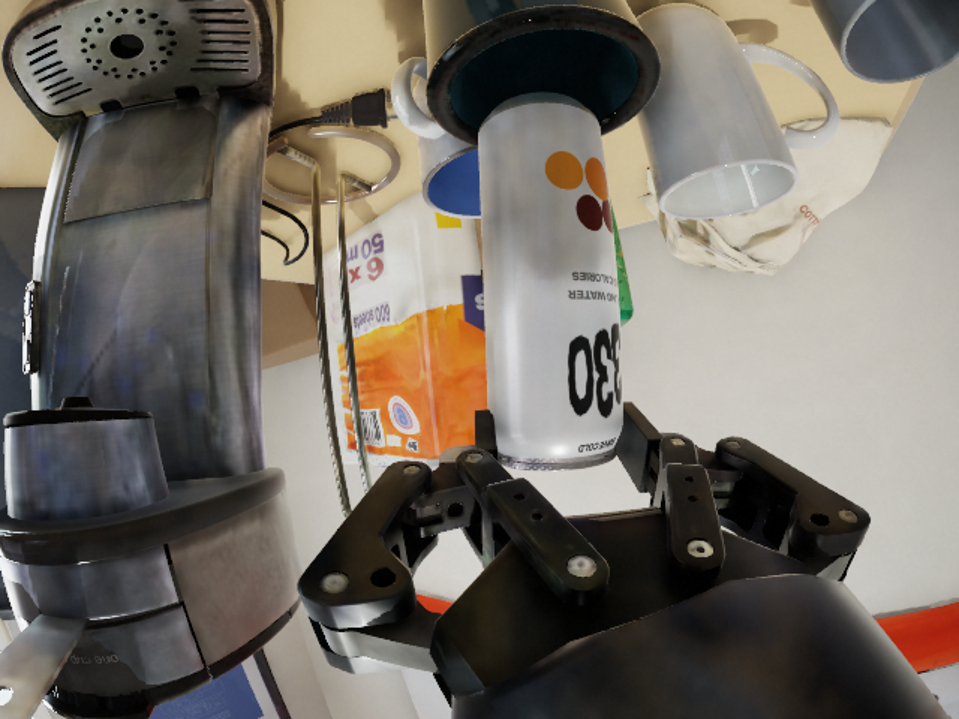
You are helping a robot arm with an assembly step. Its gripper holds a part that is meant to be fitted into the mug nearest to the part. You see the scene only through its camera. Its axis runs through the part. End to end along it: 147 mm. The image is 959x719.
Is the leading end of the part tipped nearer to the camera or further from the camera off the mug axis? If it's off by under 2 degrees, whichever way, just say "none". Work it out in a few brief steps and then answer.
Leading end at (537, 120)
50 mm back along its center line: (548, 220)
If it were straight, that would be at (558, 218)
The difference has a component of 0.5 px further from the camera
At about 0.84 px/mm, that's 0.5 / 0.84 = 0.6 mm
Its rear end leans asin(0.6 / 50) = 1° that way, so its leading end points nearer to the camera
So: none
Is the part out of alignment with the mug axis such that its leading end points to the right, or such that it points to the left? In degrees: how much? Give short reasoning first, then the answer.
Leading end at (537, 120)
50 mm back along its center line: (548, 220)
If it were straight, that would be at (558, 218)
The difference has a component of 10.4 px to the left
At about 2.4 px/mm, that's 10.4 / 2.4 = 4.3 mm
Its rear end leans asin(4.3 / 50) = 5° that way, so its leading end points to the right
So: 5 degrees right
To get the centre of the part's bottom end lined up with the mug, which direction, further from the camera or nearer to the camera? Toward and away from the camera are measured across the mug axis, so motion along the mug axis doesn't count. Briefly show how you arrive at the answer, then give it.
Leading end at (537, 120), mug at (546, 95)
Gap along the axis ≈ 5.8 mm
Pushed straight in, it lands at (535, 110)
Its miss has a component of 12.8 px further from the camera
Scale that way ≈ 1.26 px/mm
Offset = 12.8 / 1.26 = 10.2 mm
So: nearer
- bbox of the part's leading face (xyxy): [486, 91, 588, 144]
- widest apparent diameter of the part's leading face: 102 px
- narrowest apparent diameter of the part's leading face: 53 px
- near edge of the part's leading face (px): (529, 91)
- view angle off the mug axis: 53 degrees
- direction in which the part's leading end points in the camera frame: [-0.05, -1.00, 0.03]
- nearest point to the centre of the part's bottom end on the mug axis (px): (548, 105)
